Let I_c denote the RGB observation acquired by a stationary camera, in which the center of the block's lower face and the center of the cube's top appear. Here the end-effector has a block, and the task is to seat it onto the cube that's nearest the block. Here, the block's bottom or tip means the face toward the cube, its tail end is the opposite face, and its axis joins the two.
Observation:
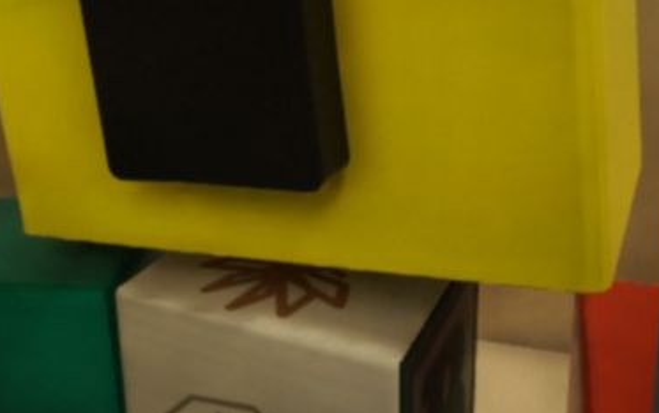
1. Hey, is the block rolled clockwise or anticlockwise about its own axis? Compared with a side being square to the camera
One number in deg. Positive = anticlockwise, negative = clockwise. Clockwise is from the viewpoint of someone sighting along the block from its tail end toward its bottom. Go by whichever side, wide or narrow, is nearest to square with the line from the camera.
-28
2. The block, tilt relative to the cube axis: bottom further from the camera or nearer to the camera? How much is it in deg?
1 deg nearer
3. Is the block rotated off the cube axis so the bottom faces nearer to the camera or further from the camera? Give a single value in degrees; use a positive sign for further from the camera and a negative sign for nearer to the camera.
-1
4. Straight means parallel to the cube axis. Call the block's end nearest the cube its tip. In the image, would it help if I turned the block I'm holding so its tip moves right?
No
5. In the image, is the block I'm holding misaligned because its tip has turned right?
Yes
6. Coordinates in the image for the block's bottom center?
(307, 202)
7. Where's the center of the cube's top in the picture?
(305, 258)
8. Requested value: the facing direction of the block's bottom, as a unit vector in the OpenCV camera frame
[0.18, 0.96, 0.23]
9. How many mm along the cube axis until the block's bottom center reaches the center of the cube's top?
6.6 mm
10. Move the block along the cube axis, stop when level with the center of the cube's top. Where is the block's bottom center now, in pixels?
(308, 258)
